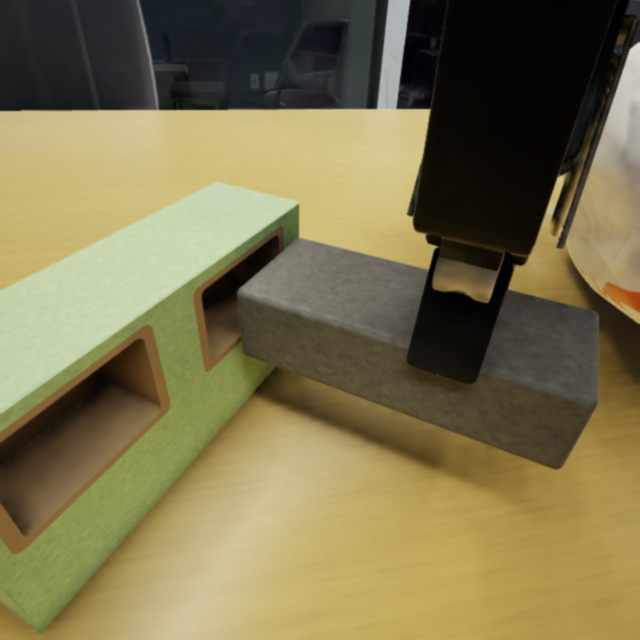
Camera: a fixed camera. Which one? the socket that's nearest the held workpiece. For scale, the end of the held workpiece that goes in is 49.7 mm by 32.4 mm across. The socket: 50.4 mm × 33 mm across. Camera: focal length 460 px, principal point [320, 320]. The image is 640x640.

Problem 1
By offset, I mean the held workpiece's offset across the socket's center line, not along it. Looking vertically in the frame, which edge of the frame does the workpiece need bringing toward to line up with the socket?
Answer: The bottom edge
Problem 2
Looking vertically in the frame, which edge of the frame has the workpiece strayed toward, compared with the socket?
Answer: The top edge
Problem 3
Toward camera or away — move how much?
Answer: 14 mm toward the camera.
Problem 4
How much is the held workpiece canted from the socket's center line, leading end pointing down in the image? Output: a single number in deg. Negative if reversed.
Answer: 1.1
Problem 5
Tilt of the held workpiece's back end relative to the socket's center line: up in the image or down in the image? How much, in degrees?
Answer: Up, 1.1°
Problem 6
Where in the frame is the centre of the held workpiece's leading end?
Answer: [270, 292]
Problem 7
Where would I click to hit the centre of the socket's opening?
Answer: [246, 295]
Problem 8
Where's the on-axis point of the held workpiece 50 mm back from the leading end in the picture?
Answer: [381, 326]
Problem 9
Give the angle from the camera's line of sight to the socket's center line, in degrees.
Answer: 60.2°
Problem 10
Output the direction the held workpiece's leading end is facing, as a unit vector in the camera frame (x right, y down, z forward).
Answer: [-0.90, -0.28, 0.34]
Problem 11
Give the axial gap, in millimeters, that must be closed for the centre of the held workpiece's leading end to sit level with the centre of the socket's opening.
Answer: 2 mm
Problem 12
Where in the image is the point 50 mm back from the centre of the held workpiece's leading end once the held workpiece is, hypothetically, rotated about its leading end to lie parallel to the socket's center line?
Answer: [380, 329]
